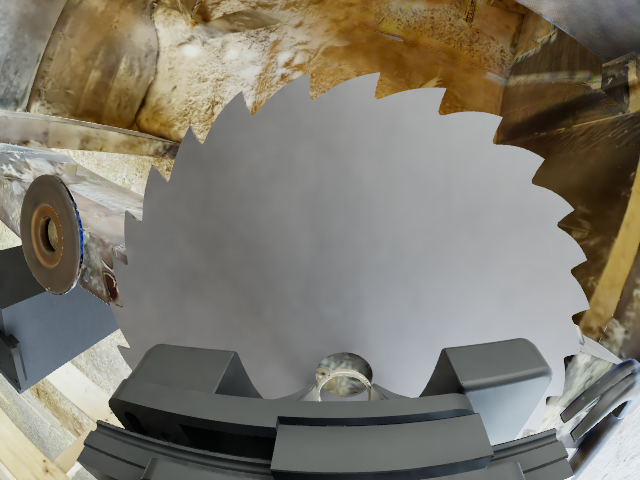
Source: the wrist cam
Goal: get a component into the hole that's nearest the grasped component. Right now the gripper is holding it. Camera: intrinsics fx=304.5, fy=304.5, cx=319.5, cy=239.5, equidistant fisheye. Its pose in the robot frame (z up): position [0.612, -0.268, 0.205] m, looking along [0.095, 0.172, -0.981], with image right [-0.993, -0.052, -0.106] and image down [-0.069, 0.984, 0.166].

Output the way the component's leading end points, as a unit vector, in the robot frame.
[0.03, 0.10, -1.00]
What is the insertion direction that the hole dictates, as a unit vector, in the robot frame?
[0.00, 0.00, -1.00]
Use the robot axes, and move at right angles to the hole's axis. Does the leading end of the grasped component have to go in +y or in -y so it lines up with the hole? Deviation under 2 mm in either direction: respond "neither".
-y
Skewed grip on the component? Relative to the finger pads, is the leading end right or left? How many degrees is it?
Unclear from this view: probably between 17.0° left and 19.0° right. A closer look or another angle would help.
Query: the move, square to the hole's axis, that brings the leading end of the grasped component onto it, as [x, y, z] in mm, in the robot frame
[0.5, -8.0, 0.0]
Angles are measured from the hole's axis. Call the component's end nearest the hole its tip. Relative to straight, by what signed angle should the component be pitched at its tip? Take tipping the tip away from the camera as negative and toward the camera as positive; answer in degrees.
+5.4°
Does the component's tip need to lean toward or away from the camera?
It needs to lean toward the camera.
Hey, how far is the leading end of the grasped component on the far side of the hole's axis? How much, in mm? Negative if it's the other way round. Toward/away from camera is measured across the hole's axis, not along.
8.0
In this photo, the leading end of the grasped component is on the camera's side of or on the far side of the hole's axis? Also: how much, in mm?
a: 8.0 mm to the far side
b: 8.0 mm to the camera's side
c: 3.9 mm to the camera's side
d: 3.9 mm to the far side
a
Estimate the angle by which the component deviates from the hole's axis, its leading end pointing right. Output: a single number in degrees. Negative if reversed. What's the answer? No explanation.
-1.7
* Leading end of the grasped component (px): (343, 393)
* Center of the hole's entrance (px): (344, 376)
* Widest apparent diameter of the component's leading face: 57 px
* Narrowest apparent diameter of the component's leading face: 46 px
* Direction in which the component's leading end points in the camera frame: [0.07, -0.07, 0.99]
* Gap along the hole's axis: 4.9 mm
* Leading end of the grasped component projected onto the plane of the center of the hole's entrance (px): (343, 387)
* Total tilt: 5.7°
